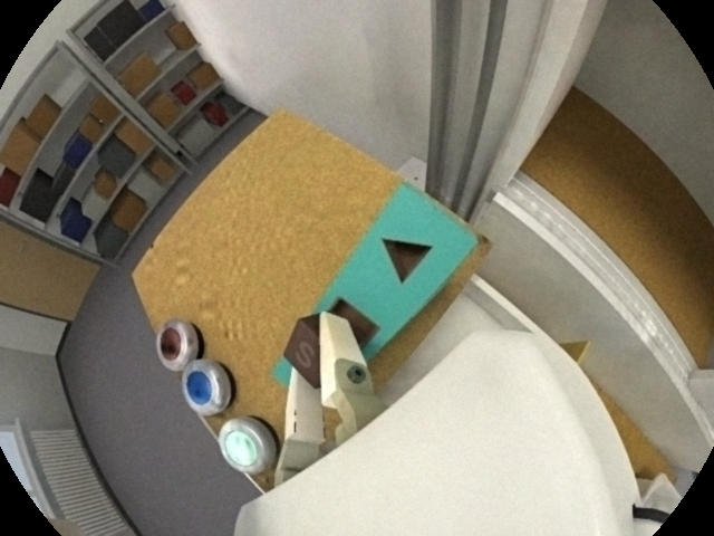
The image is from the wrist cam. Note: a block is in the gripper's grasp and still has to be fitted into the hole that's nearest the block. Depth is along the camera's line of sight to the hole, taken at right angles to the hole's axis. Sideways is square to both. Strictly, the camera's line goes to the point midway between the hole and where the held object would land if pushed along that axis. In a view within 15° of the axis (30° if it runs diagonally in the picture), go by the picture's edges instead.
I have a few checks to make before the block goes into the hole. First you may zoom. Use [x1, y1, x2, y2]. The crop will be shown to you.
[280, 260, 420, 400]
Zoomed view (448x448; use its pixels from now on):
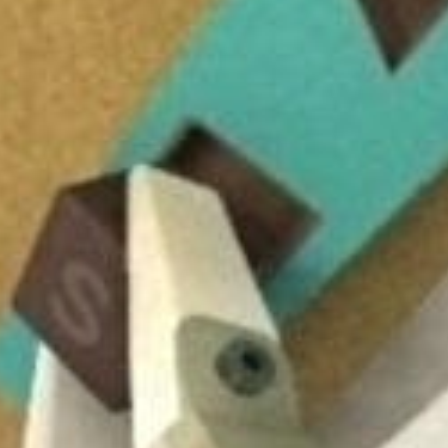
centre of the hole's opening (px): [214, 218]
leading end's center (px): [188, 260]
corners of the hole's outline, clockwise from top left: [191, 120], [318, 218], [236, 306], [120, 216]
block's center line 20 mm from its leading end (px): [125, 287]
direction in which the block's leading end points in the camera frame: [0.54, -0.05, 0.84]
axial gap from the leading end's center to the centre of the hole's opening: 16.5 mm
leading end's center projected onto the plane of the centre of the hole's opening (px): [217, 220]
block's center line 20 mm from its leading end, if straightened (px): [147, 317]

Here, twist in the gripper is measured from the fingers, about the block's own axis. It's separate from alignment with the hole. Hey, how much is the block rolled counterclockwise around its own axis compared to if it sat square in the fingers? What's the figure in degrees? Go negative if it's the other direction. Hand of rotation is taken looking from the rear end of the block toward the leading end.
7

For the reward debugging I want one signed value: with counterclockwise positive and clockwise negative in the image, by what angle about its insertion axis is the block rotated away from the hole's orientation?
10°

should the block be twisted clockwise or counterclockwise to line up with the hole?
clockwise

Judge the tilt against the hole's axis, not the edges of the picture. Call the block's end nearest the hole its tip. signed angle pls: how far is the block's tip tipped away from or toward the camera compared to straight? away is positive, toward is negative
+6°

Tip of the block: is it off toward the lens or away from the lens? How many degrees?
Away from the lens, 6°

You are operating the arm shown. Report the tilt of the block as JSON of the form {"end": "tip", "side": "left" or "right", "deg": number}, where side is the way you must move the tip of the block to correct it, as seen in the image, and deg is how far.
{"end": "tip", "side": "left", "deg": 19}

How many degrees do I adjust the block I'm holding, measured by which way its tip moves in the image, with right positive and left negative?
-19°
